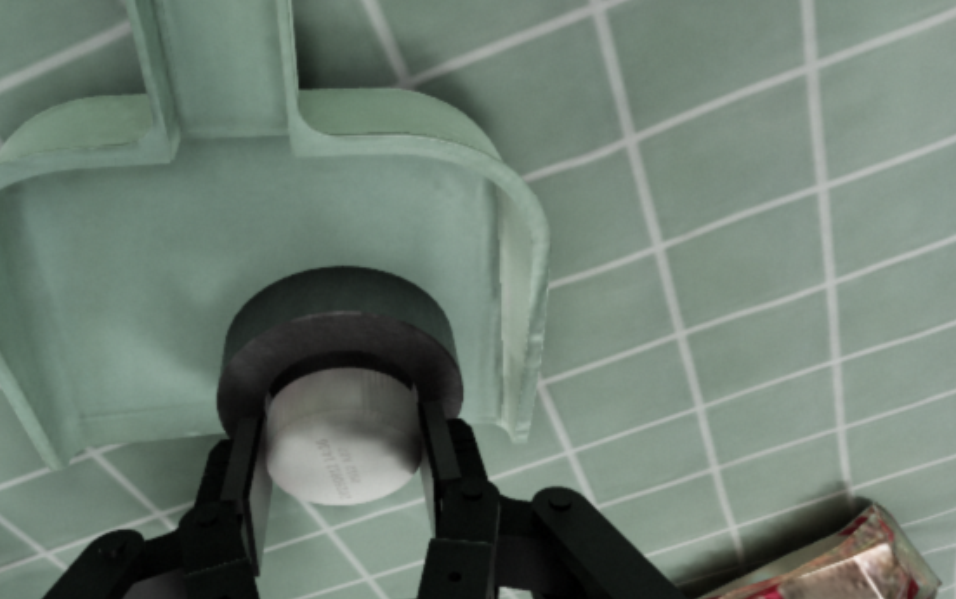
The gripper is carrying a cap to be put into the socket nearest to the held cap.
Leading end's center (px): (343, 415)
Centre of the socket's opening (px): (342, 405)
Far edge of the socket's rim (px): (343, 455)
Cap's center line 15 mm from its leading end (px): (345, 462)
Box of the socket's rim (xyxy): [264, 350, 417, 455]
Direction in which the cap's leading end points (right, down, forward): [-0.09, -0.64, 0.76]
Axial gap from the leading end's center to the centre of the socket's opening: 3.7 mm
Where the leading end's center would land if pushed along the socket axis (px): (343, 405)
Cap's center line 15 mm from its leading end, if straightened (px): (344, 459)

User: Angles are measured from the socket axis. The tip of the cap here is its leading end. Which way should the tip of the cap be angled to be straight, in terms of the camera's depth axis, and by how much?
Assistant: Away from the camera, 5°

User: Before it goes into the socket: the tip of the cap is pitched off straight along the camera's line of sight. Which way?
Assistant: Toward the lens

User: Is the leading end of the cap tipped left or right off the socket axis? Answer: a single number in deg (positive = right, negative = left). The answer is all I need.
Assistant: 0
